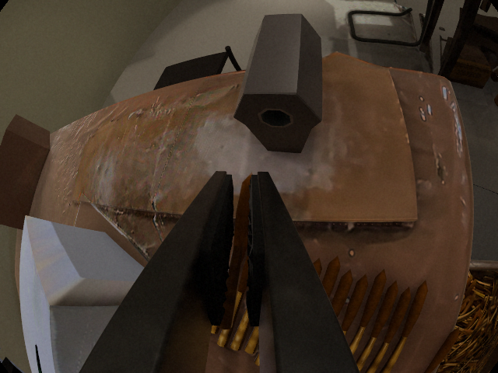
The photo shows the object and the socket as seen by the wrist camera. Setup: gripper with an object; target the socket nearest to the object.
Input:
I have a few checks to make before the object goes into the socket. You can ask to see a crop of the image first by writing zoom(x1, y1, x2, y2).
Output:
zoom(190, 90, 370, 270)
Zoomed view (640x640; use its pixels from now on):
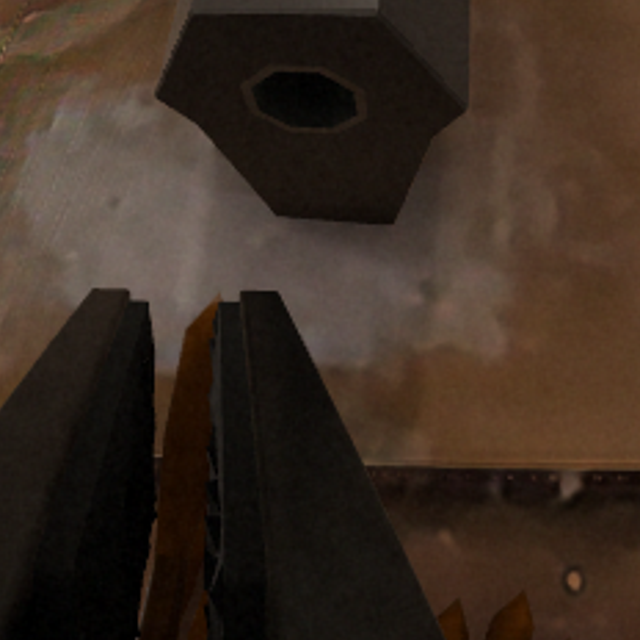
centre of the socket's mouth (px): (304, 101)
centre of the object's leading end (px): (219, 291)
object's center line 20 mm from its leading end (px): (188, 466)
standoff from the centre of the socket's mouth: 22 mm
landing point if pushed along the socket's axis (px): (249, 127)
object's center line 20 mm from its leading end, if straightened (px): (187, 466)
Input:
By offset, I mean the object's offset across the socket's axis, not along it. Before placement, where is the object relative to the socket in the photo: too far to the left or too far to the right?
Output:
It's too far to the left.
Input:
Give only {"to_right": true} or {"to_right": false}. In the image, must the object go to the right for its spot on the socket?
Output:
{"to_right": true}
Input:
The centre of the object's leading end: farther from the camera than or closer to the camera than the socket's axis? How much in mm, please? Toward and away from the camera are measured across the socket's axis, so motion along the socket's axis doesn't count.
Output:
8 mm farther
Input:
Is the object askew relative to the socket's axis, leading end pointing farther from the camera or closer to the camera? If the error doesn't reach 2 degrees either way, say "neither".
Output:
closer
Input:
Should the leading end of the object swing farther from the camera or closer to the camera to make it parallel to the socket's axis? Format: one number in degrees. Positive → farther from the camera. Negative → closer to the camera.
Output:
4
